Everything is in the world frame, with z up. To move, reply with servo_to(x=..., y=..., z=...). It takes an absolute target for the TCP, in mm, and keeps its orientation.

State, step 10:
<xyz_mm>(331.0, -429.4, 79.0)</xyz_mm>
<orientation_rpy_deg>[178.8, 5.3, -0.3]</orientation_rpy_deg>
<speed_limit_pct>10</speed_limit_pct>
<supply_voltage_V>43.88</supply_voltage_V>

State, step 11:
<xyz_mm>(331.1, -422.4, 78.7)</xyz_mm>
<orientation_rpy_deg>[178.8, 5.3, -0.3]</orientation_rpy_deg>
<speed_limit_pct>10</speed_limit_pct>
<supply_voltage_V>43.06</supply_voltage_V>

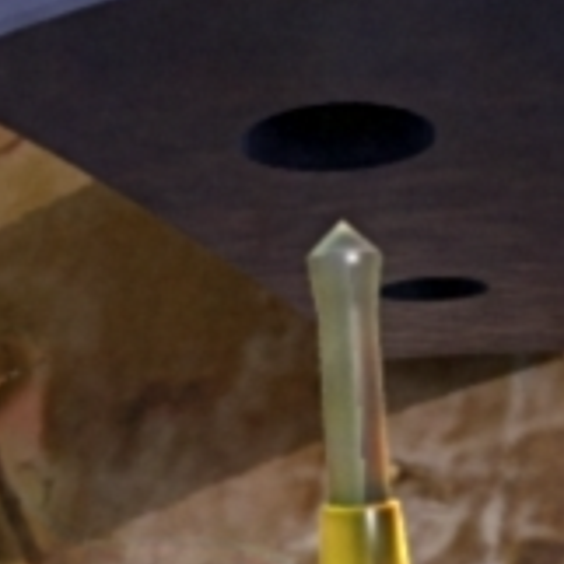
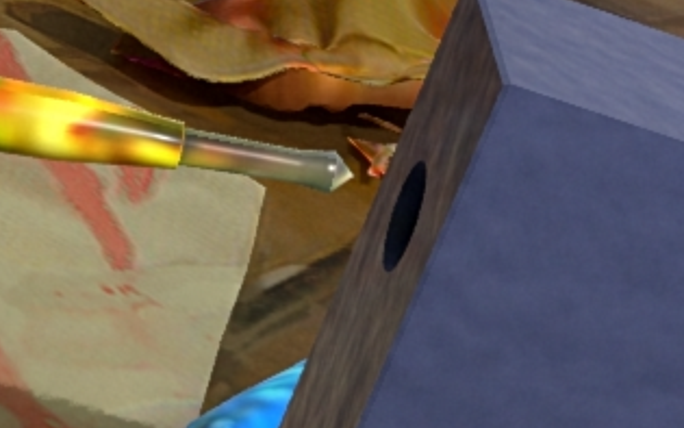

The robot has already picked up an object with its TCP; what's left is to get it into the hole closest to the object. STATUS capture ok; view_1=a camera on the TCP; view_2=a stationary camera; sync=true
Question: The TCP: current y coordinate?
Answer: -422.4 mm
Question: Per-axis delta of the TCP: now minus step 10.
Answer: (0.1, 7.0, -0.3)
